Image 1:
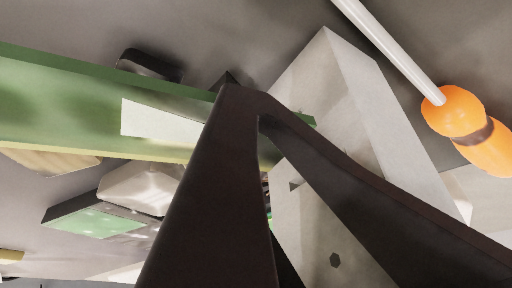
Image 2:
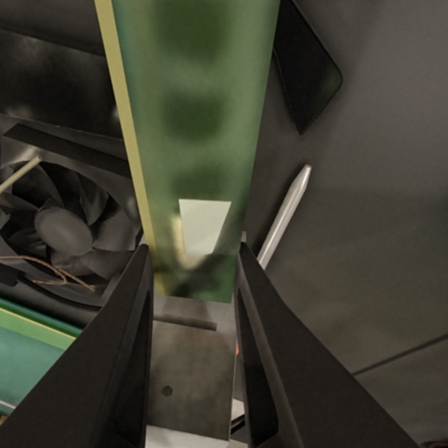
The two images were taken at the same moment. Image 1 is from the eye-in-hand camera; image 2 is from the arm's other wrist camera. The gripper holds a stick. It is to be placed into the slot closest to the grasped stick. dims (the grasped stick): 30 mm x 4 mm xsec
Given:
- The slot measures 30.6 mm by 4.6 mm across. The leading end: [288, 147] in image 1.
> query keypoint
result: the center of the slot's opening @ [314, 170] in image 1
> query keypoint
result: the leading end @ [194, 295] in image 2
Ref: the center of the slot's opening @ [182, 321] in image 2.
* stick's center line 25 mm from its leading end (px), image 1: [222, 136]
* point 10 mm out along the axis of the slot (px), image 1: [294, 164]
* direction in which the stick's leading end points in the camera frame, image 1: [0.88, 0.13, 0.46]
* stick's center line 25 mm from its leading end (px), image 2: [193, 257]
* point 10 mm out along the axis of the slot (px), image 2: [183, 307]
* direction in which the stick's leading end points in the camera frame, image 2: [0.04, 0.54, 0.84]
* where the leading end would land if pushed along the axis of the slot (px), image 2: [191, 315]
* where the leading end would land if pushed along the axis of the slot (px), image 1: [318, 157]

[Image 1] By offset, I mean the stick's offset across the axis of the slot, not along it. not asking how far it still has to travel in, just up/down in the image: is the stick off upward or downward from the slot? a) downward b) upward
b

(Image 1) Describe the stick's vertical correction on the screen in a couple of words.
Move it down

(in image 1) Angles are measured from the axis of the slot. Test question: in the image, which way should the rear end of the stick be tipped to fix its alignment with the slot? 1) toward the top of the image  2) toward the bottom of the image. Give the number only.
1

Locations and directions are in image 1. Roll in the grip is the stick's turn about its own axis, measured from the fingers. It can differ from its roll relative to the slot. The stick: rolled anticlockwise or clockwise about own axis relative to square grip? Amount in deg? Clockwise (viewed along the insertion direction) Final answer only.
clockwise, 10°
